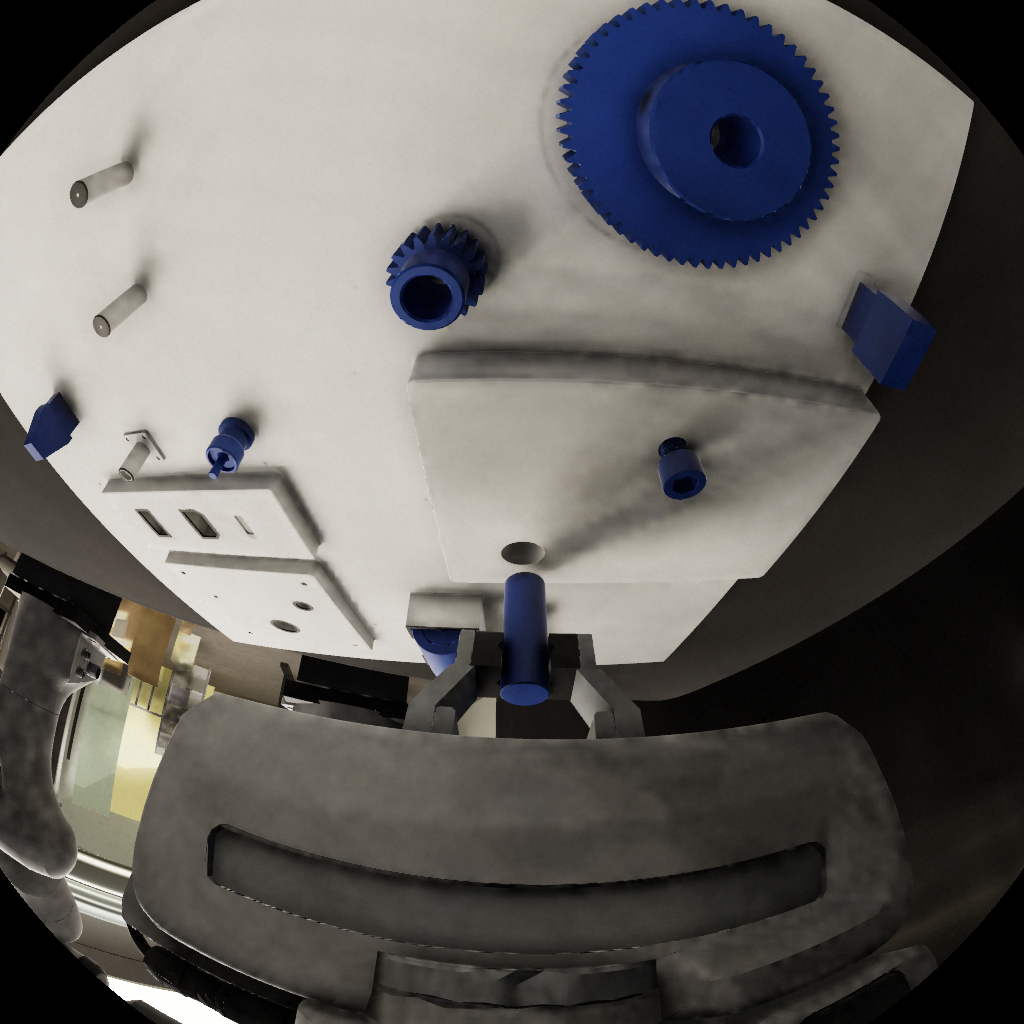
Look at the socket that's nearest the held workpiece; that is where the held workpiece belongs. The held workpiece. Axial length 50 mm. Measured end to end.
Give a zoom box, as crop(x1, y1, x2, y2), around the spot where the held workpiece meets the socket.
crop(390, 530, 610, 750)
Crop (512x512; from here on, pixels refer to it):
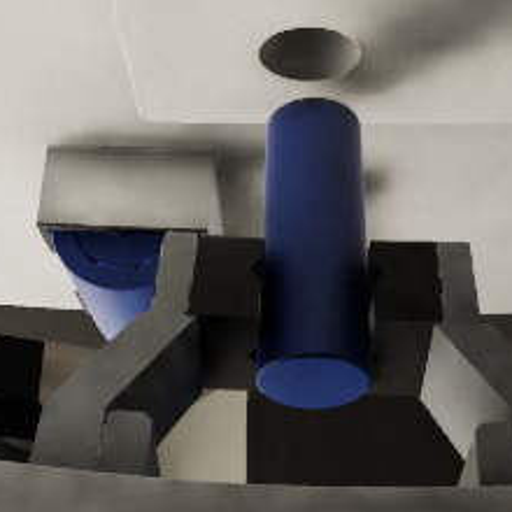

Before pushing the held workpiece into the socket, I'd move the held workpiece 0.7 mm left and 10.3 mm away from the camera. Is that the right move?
Not yet. That move goes the wrong way. Swing the held workpiece's rear end 15° away from the camera, pivoting on its leading end. Move the held workpiece 0.7 mm left and 10.3 mm toward the camera. Then push it straight in.
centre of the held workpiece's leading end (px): [313, 128]
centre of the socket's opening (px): [309, 55]
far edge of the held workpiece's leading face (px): [313, 159]
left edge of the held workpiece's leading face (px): [266, 128]
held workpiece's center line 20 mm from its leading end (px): [314, 219]
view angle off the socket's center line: 58°
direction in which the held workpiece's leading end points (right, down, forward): [0.02, -0.60, 0.80]
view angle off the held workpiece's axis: 47°
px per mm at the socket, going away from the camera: 3.2
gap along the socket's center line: 8.4 mm
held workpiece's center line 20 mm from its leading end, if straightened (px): [314, 236]
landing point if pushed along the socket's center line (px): [313, 86]
